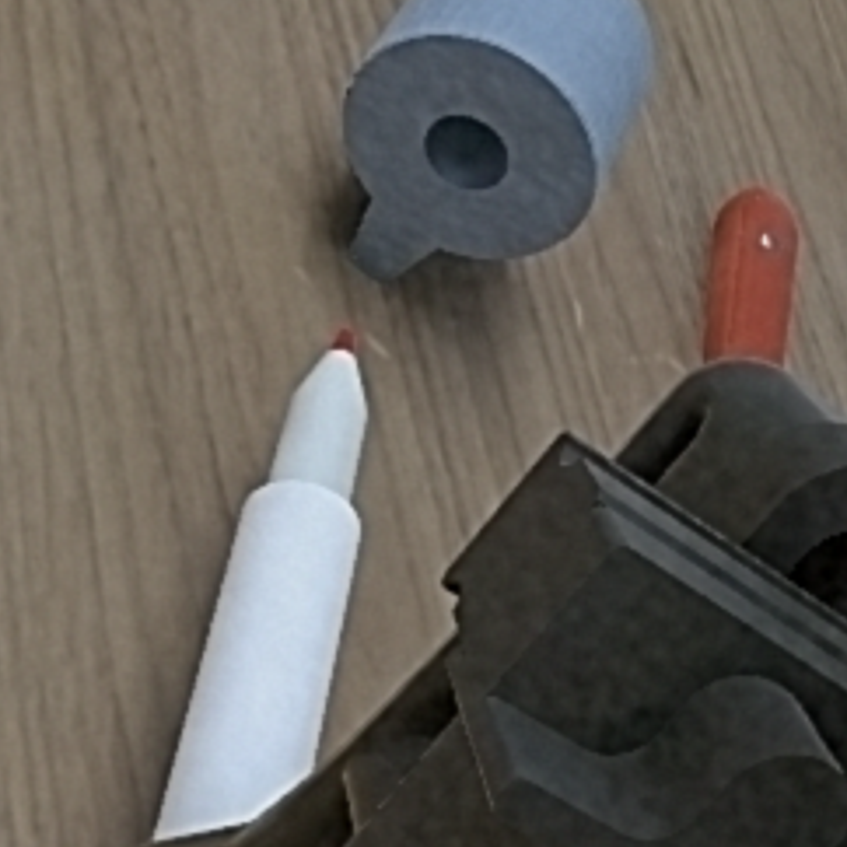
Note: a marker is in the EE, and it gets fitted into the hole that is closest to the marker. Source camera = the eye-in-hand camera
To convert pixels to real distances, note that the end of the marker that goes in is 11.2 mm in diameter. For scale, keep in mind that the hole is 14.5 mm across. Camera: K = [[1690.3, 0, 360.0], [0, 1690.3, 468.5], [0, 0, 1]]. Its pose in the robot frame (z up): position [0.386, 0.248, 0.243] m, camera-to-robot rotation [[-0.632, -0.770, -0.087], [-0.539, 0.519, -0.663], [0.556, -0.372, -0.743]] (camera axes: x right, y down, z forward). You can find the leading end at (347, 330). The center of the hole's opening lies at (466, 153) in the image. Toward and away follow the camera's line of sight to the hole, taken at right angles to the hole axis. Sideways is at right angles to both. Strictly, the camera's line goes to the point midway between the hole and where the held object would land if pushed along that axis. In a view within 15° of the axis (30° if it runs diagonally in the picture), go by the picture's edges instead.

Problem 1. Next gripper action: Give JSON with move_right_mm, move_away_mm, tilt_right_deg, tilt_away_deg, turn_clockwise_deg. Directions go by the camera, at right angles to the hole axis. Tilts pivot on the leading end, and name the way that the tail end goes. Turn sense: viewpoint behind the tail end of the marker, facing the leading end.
{"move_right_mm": 1.8, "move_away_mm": -3.6, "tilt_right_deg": -12, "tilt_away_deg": 7, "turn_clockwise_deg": 0}
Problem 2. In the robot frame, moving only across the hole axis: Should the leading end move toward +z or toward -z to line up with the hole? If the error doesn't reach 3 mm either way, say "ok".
+z
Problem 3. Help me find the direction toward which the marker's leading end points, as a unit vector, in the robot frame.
[0.39, -0.91, -0.16]
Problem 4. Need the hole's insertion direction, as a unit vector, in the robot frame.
[0.24, -0.97, 0.00]
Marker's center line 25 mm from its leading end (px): (318, 449)
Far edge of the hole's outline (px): (448, 182)
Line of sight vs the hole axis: 40 degrees
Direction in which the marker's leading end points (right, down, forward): [0.15, -0.71, 0.68]
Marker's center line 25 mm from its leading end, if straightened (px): (278, 445)
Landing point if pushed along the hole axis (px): (448, 161)
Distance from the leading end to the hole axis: 0.004 m
